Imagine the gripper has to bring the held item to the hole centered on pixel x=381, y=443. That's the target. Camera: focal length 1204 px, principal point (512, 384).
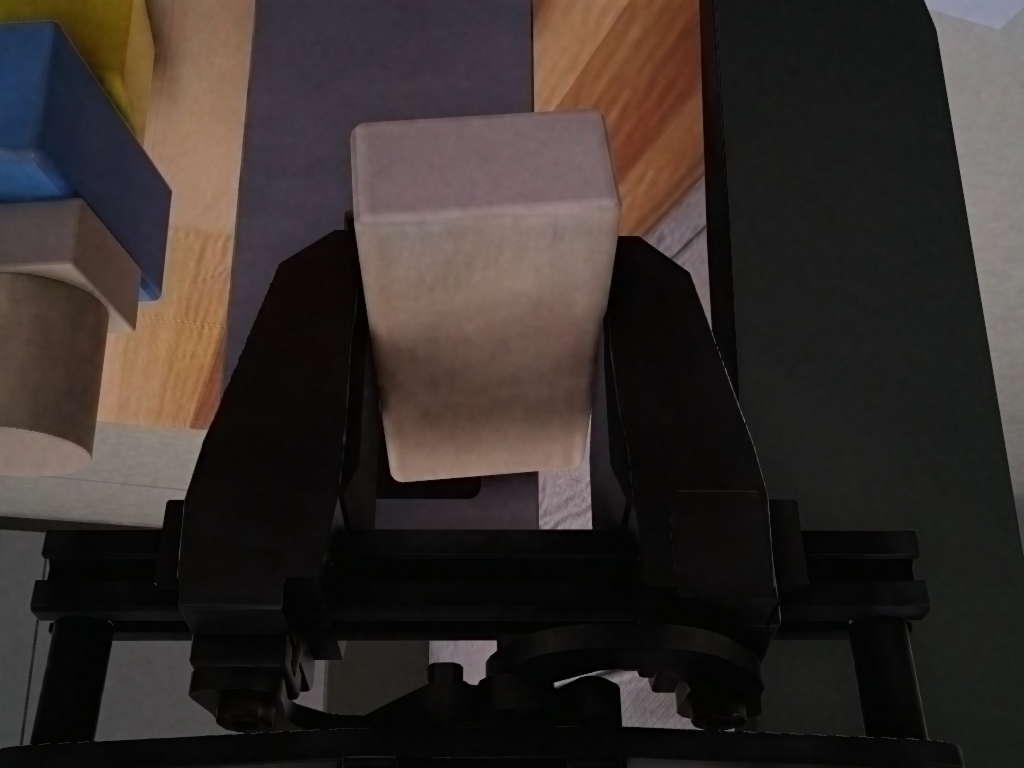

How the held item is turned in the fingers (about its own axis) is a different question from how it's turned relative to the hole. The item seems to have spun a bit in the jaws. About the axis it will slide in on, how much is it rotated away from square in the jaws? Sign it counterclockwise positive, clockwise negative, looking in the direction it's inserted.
5°

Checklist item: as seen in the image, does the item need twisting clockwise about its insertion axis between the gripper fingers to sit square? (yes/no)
Yes

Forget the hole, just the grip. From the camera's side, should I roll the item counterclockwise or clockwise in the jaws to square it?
clockwise

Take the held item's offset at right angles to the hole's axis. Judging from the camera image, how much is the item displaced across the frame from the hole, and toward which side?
16 mm toward the right

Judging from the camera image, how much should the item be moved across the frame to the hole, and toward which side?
16 mm toward the left

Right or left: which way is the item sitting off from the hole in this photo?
right

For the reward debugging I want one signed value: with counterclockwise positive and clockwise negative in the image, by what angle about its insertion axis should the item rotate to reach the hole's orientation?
-5°

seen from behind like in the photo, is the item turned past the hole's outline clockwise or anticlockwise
anticlockwise

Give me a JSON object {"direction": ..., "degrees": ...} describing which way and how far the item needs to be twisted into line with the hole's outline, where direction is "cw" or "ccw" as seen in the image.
{"direction": "cw", "degrees": 5}

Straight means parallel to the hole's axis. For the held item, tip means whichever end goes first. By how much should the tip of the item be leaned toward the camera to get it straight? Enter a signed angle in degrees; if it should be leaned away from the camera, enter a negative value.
-10°
